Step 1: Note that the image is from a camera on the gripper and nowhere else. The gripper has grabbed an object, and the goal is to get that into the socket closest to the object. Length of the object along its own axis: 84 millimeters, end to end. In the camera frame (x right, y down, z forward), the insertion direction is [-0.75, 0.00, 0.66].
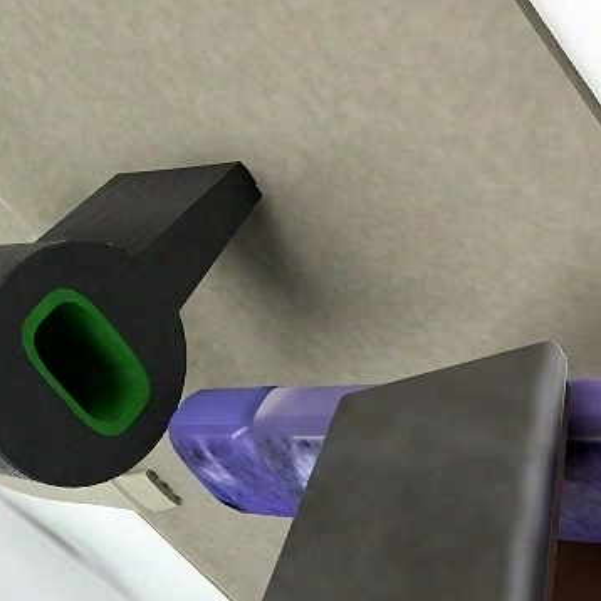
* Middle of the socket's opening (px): (89, 363)
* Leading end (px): (210, 451)
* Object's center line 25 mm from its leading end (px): (333, 454)
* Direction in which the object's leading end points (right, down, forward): [-0.77, 0.08, 0.64]
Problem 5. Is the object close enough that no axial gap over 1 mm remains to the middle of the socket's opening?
No
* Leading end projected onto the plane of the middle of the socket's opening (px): (110, 435)
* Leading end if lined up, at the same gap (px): (188, 371)
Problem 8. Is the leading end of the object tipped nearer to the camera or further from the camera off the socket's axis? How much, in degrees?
1 deg nearer
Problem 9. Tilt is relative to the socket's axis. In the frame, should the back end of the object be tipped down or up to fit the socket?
down
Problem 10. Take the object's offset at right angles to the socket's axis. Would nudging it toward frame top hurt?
No
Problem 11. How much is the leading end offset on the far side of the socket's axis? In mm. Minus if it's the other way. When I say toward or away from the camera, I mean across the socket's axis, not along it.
6.1
